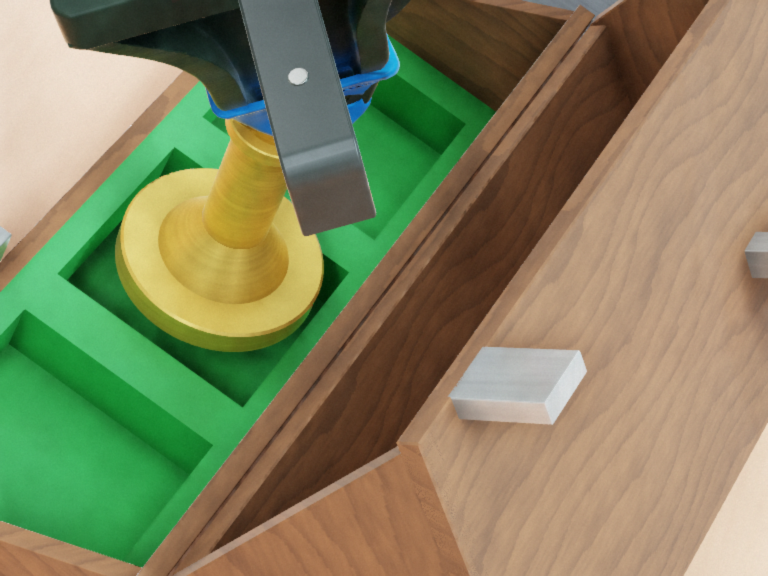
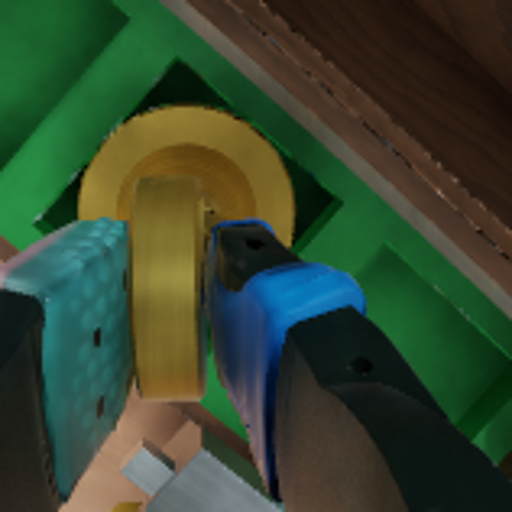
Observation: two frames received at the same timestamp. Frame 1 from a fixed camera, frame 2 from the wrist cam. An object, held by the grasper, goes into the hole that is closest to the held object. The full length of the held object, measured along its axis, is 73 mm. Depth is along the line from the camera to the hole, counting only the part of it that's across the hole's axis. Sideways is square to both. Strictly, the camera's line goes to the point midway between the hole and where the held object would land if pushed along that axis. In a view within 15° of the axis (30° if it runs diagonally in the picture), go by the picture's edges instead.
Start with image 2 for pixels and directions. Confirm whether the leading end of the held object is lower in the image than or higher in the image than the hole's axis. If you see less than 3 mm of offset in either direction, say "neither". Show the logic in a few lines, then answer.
Leading end at [187, 208], hole at [187, 213]
Gap along the axis ≈ 2.0 mm
Pushed straight in, it lands at [187, 207]
Its miss has a component of 6.0 px toward the top of the picture
Scale that way ≈ 5.21 px/mm
Offset = 6.0 / 5.21 = 1.2 mm
So: neither
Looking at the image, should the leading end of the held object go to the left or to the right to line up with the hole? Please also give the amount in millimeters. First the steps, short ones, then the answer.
Leading end at [187, 208], hole at [187, 213]
Gap along the axis ≈ 2.0 mm
Pushed straight in, it lands at [187, 207]
Its miss has a component of 0.2 px to the left
Scale that way ≈ 5.23 px/mm
Offset = 0.2 / 5.23 = 0.0 mm
So: 0.0 mm
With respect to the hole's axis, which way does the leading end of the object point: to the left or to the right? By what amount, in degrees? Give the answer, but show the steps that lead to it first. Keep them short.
Leading end at [187, 208]
50 mm back along its center line: [174, 271]
If it were straight, that would be at [183, 244]
The difference has a component of 9.1 px to the left
At about 7.45 px/mm, that's 9.1 / 7.45 = 1.2 mm
Its back end leans asin(1.2 / 50) = 1° that way, so its leading end points to the right
So: Right, 1°
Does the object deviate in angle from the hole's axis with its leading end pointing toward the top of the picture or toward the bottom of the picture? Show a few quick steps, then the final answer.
Leading end at [187, 208]
50 mm back along its center line: [174, 271]
If it were straight, that would be at [183, 244]
The difference has a component of 27.1 px toward the bottom of the picture
At about 7.37 px/mm, that's 27.1 / 7.37 = 3.7 mm
Its back end leans asin(3.7 / 50) = 4° that way, so its leading end points toward the top of the picture
So: Up
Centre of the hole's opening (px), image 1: [207, 273]
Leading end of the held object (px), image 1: [216, 267]
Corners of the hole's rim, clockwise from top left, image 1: [174, 145], [350, 272], [243, 409], [55, 273]
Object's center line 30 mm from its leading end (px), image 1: [255, 171]
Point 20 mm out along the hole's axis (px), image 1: [240, 213]
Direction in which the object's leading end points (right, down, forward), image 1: [-0.29, 0.58, 0.76]
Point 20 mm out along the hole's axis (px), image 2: [186, 225]
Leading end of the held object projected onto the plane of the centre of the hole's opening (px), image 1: [213, 273]
